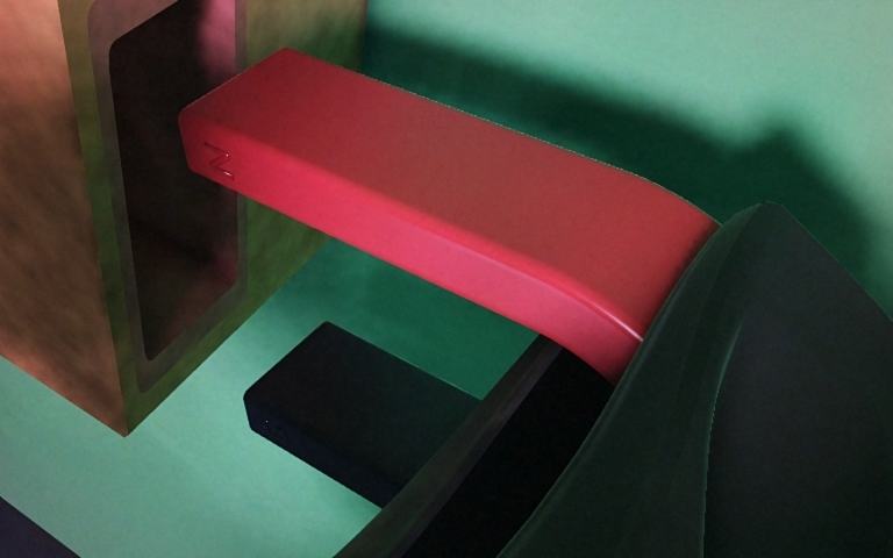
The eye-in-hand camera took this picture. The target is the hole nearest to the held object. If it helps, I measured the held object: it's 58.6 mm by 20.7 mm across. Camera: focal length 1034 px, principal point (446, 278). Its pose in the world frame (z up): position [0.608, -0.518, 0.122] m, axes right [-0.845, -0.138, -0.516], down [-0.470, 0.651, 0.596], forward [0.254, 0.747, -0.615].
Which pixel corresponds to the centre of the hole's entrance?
(185, 186)

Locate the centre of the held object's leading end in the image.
(264, 253)

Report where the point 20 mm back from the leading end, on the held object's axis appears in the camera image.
(372, 306)

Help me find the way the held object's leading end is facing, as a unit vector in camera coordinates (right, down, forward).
[-0.81, -0.37, 0.45]

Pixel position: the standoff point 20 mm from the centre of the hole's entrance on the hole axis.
(301, 253)

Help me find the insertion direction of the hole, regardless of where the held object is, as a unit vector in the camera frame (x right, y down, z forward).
[-0.85, -0.47, 0.25]

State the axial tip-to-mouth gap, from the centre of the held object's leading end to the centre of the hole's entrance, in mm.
11

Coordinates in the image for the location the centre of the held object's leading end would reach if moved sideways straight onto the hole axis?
(250, 224)

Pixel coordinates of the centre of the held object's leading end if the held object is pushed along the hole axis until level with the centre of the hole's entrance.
(203, 217)

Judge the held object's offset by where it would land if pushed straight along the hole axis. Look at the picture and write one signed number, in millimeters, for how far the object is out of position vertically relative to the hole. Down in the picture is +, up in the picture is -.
+3 mm

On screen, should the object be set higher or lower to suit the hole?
higher

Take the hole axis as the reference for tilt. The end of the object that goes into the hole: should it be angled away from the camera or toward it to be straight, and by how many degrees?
Toward the camera, 12°

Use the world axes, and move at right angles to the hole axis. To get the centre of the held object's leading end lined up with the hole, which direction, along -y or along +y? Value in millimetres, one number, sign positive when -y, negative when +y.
+9

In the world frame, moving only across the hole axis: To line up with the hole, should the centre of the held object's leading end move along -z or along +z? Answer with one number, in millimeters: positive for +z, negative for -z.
+3

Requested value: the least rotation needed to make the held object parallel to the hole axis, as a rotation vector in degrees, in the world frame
[0, -4, -12]

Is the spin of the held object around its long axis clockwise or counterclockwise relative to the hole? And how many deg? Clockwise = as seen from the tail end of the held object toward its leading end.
1 degree clockwise

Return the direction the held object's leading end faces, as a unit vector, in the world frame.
[0.98, 0.20, -0.08]

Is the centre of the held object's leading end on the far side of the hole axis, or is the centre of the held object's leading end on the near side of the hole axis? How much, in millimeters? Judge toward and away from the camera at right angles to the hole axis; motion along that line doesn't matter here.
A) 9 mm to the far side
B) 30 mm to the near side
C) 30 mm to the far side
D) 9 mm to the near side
A

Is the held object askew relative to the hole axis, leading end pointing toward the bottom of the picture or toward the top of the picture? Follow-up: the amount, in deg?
3 degrees down

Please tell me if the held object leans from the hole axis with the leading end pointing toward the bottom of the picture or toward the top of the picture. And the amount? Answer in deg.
3 degrees down
